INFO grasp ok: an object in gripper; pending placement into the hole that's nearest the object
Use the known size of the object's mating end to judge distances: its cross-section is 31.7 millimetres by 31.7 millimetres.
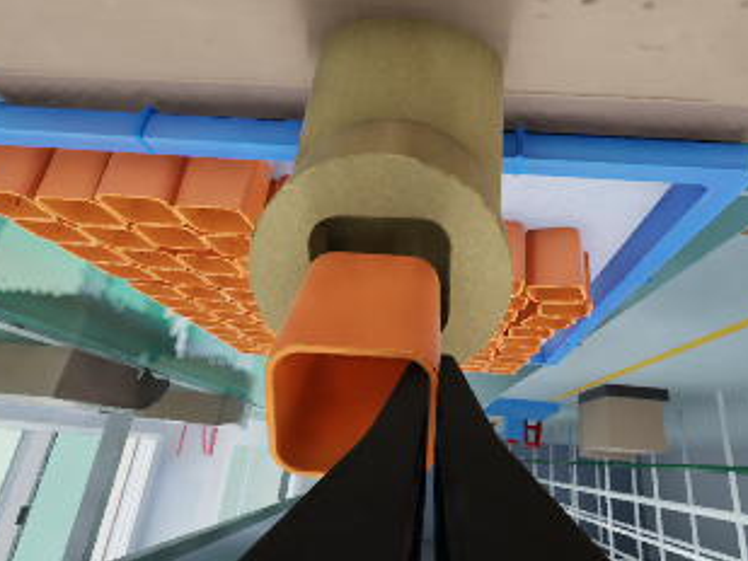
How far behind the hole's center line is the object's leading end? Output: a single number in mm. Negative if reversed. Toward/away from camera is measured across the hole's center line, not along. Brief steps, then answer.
Leading end at (373, 307), hole at (380, 280)
Gap along the axis ≈ 4.1 mm
Pushed straight in, it lands at (375, 298)
Its miss has a component of 17.8 px away from the viewer
Scale that way ≈ 3.43 px/mm
Offset = 17.8 / 3.43 = 5.2 mm
Answer: 5.2
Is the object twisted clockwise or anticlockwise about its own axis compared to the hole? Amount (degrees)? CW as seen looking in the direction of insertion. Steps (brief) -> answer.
Across its leading end, its midline runs from (310, 303) to (436, 311)
Matched to the hole, that would run from (310, 305) to (436, 309)
So it's rolled about 2° clockwise
Answer: clockwise, 2 degrees
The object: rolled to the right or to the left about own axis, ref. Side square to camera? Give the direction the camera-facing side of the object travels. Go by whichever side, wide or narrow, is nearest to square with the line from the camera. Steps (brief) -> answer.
Across its leading end, its midline runs from (310, 303) to (436, 311)
Square to the camera, that would run from (310, 295) to (435, 318)
So it's rolled about 8° to the left
Answer: left
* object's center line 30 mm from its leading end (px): (355, 397)
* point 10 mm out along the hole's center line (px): (375, 303)
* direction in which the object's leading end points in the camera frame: [0.02, -0.36, 0.93]
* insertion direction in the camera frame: [0.02, -0.34, 0.94]
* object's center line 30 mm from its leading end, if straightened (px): (354, 395)
